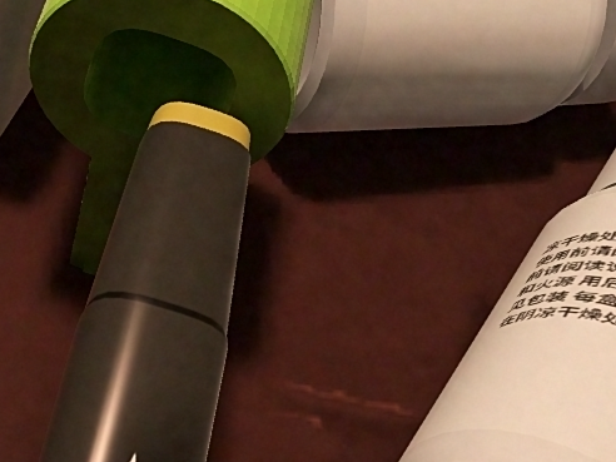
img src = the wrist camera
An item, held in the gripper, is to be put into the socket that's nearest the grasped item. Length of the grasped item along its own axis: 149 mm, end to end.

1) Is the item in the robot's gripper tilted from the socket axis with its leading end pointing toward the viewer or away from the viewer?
Toward
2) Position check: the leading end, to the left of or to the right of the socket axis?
Right
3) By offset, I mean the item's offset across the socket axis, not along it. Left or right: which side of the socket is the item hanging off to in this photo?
right
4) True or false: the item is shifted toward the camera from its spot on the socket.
False
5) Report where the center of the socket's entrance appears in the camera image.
[158, 91]
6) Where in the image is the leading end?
[198, 134]
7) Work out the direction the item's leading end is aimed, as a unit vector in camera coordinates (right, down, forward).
[0.22, -0.85, 0.47]
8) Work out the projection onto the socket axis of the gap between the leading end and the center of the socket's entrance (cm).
0.2 cm
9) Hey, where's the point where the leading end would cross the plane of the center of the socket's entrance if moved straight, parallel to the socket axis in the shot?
[201, 122]
